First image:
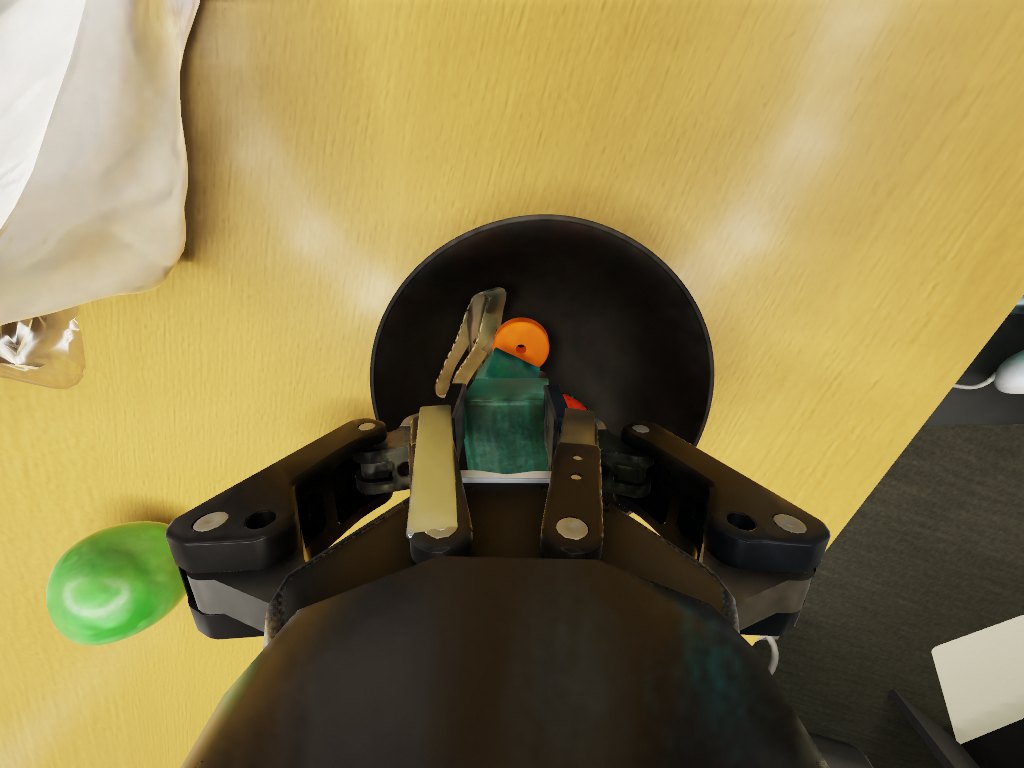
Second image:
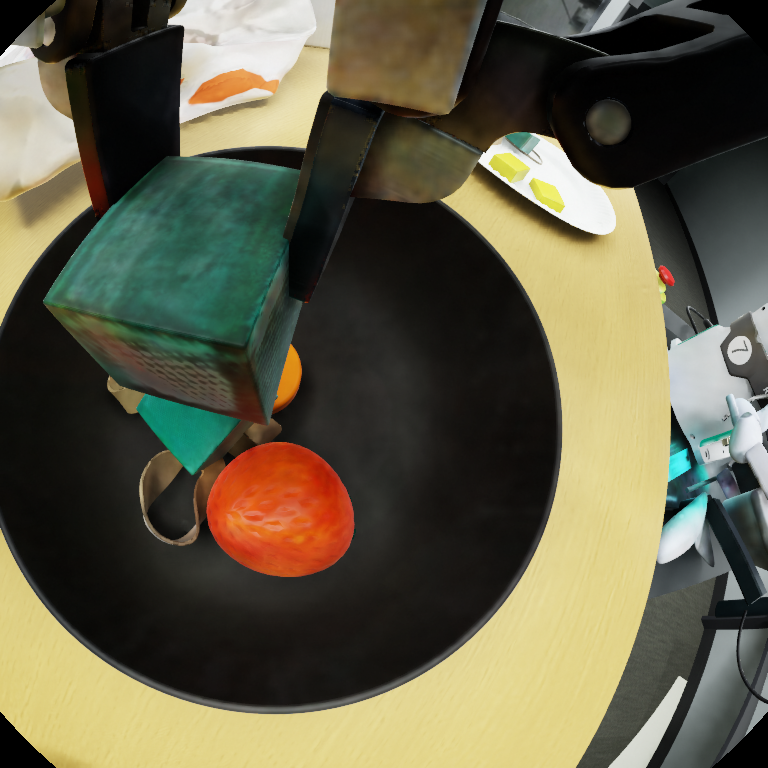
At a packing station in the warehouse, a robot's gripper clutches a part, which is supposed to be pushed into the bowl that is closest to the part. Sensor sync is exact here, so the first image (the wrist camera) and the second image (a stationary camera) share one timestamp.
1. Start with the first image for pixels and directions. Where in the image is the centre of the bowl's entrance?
(537, 401)

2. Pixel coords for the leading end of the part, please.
(514, 414)

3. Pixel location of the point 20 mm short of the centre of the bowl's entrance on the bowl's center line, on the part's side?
(538, 419)

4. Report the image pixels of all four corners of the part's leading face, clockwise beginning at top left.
(475, 378), (548, 376), (551, 448), (482, 449)

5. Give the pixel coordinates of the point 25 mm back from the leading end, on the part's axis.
(508, 438)

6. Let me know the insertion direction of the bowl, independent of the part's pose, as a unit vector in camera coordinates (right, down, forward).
[0.05, -0.37, 0.93]

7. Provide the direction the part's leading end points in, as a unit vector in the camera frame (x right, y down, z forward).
[0.11, -0.34, 0.93]

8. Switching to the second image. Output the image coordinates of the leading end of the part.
(216, 326)

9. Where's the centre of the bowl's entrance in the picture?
(270, 333)

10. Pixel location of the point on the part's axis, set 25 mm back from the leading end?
(194, 242)

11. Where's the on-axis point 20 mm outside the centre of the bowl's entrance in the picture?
(271, 280)

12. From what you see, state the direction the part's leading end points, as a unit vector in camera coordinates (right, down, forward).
[-0.24, 0.41, 0.88]

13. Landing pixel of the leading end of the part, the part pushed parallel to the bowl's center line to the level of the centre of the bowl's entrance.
(218, 337)

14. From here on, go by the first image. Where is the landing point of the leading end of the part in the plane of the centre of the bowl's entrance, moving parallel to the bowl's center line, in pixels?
(514, 409)

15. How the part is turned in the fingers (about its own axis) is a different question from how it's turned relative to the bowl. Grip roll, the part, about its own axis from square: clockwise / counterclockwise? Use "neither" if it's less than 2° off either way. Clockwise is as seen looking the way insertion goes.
Counterclockwise

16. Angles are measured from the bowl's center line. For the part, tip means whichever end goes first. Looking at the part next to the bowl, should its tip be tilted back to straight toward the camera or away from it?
Its tip should be tilted back toward the camera.

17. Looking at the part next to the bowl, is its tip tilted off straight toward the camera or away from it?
Its tip is tilted off away from the camera.

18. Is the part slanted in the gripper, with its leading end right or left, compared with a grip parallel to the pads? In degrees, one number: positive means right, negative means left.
7

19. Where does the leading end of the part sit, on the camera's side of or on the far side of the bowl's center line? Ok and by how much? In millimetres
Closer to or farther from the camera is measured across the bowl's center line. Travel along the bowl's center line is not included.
Far side, 5.2 mm

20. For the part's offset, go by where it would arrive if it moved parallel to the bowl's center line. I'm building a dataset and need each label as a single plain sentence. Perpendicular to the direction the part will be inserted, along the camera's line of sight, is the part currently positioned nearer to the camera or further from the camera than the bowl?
It is positioned further from the camera.

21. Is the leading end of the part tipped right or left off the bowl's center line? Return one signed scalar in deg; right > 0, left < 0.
3

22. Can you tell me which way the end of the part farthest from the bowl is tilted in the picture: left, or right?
Left

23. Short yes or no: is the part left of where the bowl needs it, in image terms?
Yes

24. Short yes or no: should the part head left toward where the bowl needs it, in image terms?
No

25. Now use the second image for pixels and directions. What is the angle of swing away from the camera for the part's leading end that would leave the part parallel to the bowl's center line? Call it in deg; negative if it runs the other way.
3

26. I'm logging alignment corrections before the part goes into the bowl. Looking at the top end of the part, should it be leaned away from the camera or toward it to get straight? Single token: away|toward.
toward
